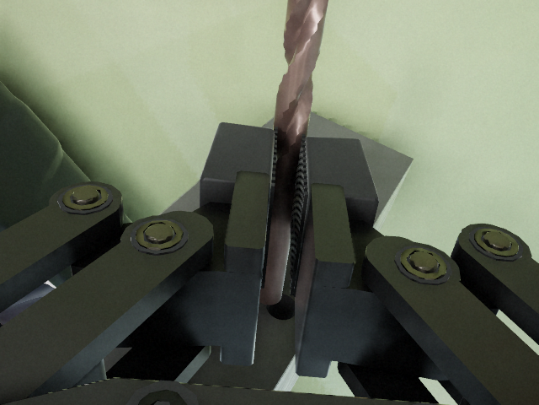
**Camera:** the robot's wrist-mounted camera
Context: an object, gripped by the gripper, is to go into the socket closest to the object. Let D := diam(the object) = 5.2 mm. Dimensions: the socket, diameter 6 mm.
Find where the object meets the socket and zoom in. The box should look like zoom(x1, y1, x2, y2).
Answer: zoom(140, 130, 360, 350)
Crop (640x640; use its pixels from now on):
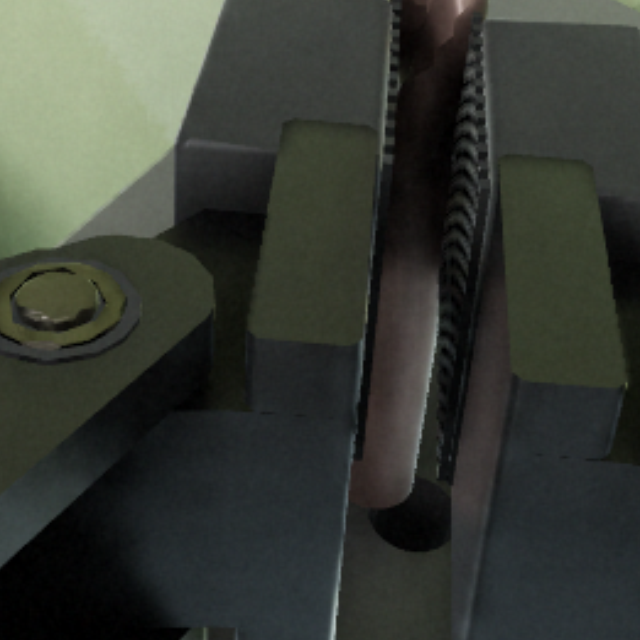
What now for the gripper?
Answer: Swing the object's back end 6 degrees right and 7 degrees closer to the camera, pivoting on its leading end. Move the object 3.1 mm right. Then push it straight in.
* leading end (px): [373, 479]
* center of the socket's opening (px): [412, 512]
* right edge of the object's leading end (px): [412, 488]
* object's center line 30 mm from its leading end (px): [428, 77]
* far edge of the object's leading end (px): [382, 452]
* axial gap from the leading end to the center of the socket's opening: 1.8 mm
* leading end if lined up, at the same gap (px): [417, 497]
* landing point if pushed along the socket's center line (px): [368, 495]
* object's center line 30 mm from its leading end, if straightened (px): [473, 131]
